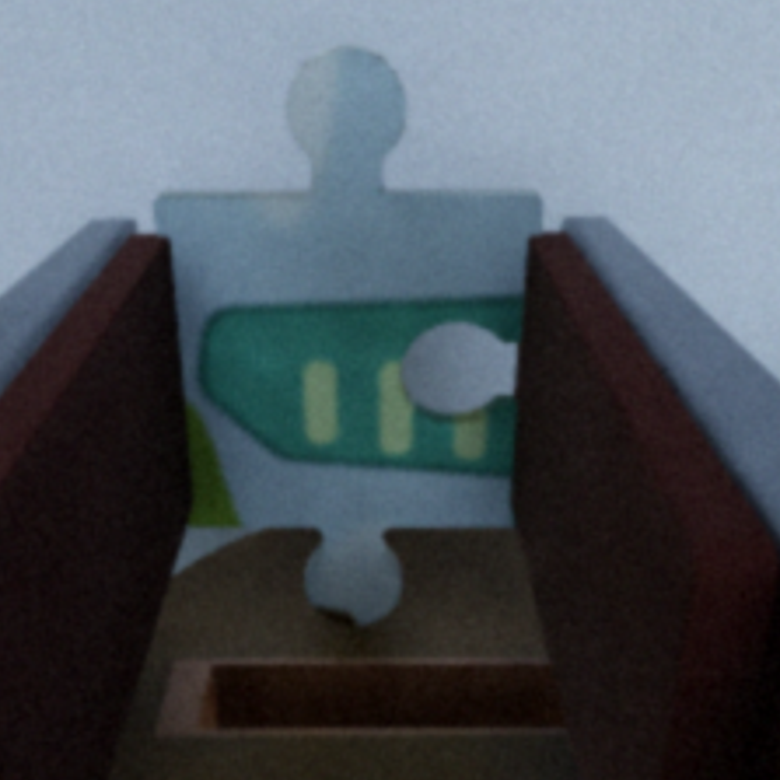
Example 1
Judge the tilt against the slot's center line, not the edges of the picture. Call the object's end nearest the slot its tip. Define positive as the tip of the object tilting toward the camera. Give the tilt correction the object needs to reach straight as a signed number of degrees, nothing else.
-2
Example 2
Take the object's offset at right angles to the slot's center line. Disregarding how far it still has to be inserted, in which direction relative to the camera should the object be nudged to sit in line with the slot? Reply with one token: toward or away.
toward
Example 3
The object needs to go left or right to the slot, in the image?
Right
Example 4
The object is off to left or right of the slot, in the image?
Left
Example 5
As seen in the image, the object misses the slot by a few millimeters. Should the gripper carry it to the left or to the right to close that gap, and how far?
To the right, 4.5 mm
